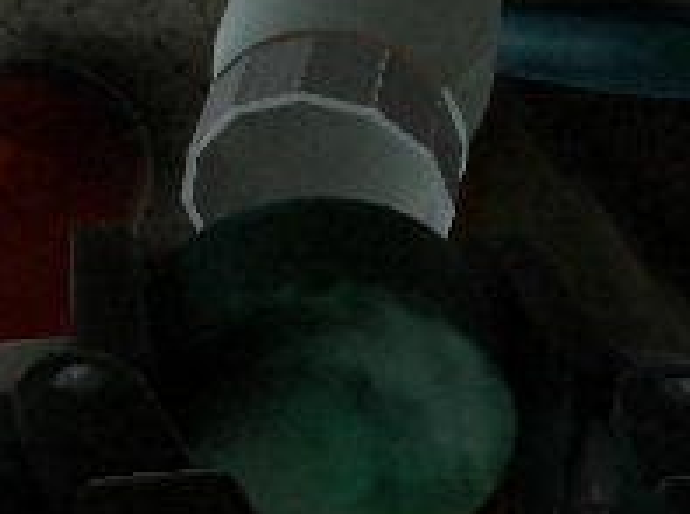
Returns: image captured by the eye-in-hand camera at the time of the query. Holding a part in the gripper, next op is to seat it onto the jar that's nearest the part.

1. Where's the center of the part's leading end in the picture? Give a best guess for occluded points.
[302, 339]

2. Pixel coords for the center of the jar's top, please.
[312, 205]

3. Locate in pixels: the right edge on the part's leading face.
[480, 353]

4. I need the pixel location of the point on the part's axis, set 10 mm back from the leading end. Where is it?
[316, 399]

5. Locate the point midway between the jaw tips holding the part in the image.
[289, 295]

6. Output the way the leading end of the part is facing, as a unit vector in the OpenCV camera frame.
[0.02, -0.52, 0.85]

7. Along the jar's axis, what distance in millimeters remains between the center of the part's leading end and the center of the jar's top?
27.6 mm

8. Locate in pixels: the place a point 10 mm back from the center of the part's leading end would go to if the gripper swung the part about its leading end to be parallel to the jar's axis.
[287, 401]

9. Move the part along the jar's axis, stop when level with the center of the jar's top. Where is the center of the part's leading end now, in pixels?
[336, 194]

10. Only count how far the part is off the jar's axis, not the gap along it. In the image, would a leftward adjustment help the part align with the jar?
Yes

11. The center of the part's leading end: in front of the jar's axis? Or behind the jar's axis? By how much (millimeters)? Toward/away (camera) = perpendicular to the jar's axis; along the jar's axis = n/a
in front, 2.7 mm

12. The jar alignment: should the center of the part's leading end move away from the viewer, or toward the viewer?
away

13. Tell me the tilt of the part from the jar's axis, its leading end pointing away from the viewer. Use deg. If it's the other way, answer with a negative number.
+6

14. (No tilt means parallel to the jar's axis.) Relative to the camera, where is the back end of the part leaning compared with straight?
Toward the camera
